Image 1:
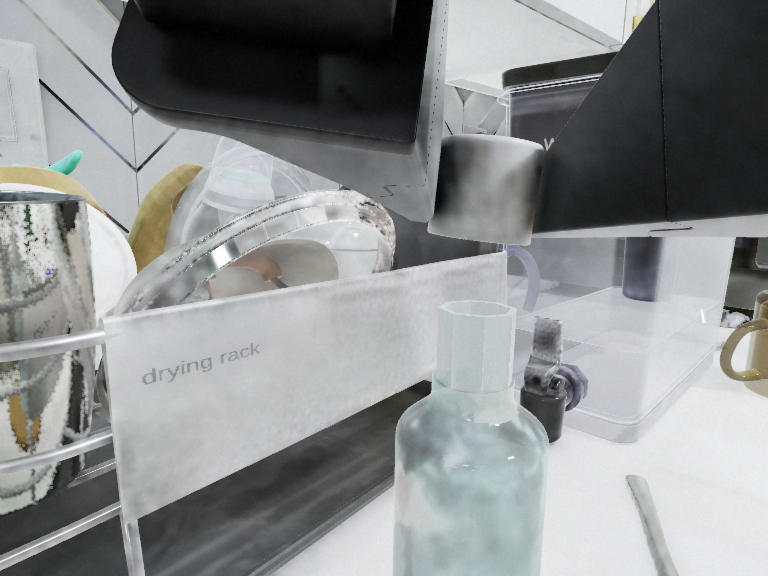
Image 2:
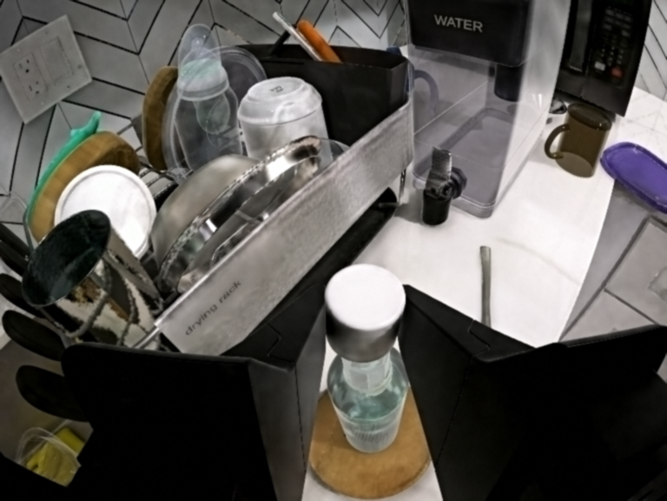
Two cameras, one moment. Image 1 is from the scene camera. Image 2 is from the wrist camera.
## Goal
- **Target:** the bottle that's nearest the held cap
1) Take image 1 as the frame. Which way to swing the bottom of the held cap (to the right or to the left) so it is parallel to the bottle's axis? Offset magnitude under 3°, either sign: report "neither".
Right
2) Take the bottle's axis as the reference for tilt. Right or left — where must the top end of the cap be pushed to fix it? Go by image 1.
It must be pushed to the left.
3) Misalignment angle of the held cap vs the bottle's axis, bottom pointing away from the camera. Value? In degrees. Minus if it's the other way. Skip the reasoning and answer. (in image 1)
-2
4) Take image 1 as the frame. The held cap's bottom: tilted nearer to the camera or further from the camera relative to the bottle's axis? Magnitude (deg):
Nearer, 2°
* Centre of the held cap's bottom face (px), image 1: (477, 238)
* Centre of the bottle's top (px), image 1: (477, 308)
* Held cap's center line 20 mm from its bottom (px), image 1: (491, 147)
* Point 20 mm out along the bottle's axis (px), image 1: (482, 221)
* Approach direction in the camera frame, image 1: [-0.02, 0.98, 0.18]
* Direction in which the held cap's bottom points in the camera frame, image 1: [-0.12, 0.98, 0.17]
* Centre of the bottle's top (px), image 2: (365, 351)
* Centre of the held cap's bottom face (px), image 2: (361, 331)
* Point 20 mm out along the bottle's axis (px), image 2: (363, 325)
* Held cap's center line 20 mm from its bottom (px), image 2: (365, 295)
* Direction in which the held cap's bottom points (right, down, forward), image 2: [0.01, 0.68, 0.73]
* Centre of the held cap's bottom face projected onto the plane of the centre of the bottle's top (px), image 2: (363, 351)
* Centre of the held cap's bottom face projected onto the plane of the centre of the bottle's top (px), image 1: (474, 307)
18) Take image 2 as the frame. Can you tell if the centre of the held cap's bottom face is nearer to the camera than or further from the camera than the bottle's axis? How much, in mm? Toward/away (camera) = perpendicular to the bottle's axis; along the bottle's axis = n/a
Further, 0.1 mm
